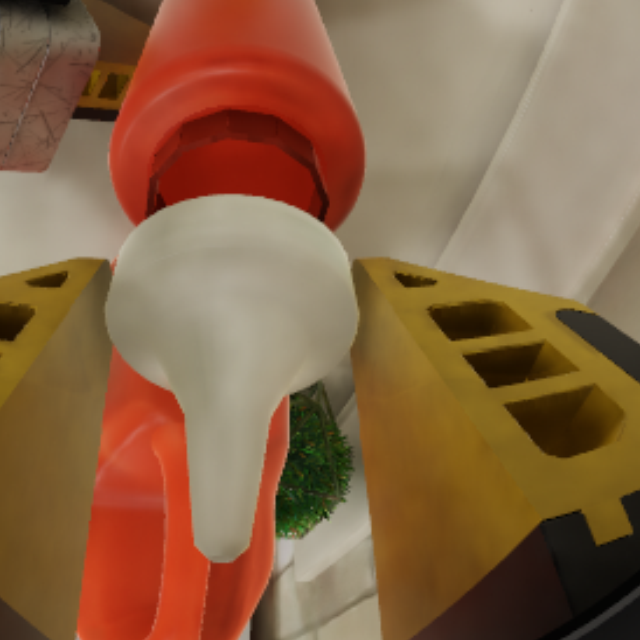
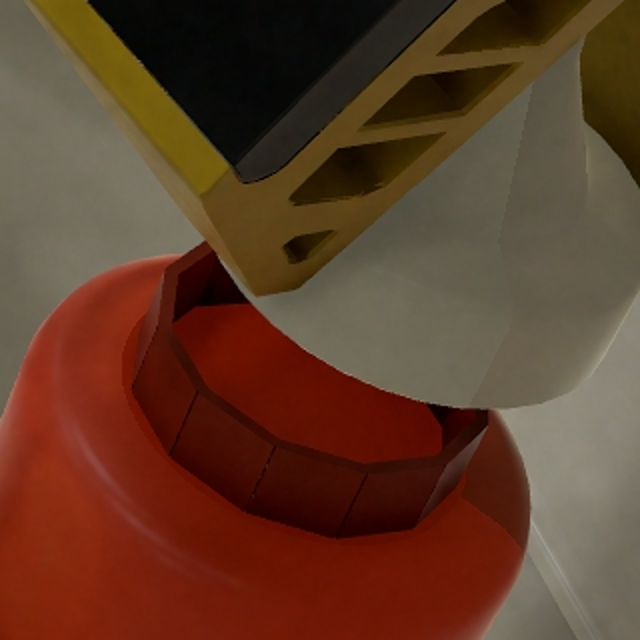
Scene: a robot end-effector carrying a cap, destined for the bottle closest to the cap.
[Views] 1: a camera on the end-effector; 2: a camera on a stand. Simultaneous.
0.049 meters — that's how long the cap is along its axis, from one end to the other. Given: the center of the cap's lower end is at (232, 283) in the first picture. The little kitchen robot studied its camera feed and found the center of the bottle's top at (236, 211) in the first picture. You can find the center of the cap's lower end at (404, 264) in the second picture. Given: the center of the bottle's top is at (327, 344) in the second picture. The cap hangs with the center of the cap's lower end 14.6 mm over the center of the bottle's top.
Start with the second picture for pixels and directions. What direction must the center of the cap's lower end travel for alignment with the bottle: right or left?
left

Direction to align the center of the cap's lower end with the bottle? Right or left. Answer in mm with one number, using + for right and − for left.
-3.3

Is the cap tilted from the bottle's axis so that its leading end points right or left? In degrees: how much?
1° right

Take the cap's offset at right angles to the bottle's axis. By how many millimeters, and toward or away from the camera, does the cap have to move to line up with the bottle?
3.1 mm away from the camera.

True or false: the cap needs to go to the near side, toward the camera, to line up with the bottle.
False

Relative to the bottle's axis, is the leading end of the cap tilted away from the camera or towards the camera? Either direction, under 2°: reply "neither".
neither
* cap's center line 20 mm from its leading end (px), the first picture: (229, 374)
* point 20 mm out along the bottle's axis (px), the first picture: (236, 287)
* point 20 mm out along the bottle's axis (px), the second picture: (402, 188)
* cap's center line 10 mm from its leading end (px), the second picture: (443, 182)
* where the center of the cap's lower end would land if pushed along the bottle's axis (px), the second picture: (349, 377)
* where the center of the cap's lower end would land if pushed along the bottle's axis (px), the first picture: (233, 229)
